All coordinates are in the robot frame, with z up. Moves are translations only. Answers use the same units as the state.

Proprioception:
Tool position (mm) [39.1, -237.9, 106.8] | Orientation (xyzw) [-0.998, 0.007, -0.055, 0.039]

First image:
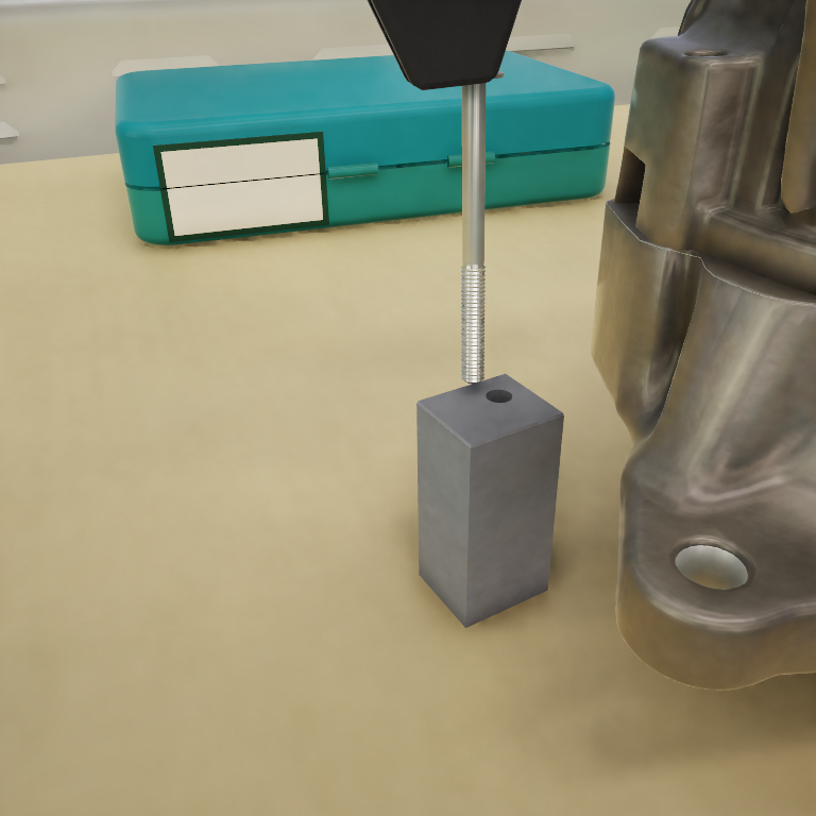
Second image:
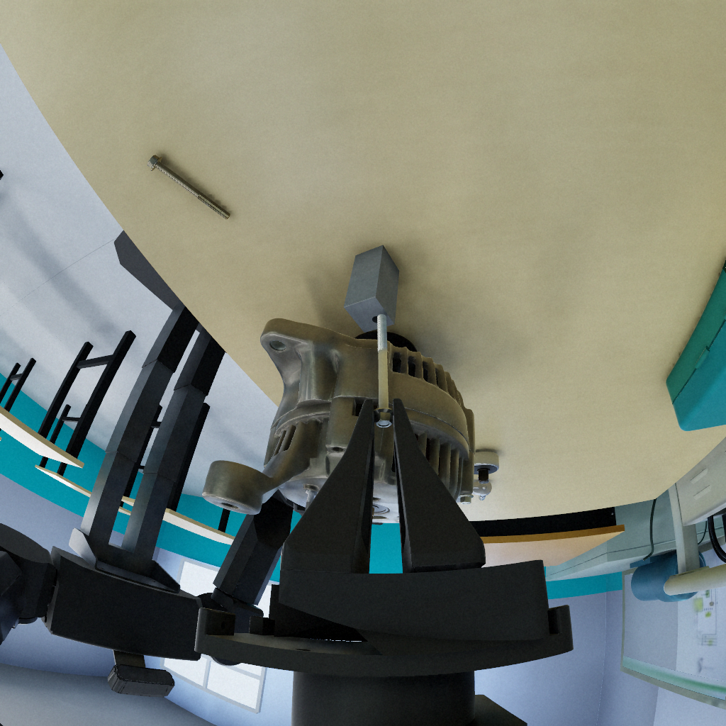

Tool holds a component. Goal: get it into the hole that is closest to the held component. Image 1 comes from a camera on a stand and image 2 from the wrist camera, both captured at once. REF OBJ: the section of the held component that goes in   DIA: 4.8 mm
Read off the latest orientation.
[-0.998, 0.007, -0.055, 0.039]
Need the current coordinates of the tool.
[39.1, -237.9, 106.8]
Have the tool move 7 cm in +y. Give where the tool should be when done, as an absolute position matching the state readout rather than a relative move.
[39.1, -167.9, 106.8]
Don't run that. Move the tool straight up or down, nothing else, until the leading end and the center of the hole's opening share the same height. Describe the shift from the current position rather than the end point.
[0.0, 0.0, -2.2]
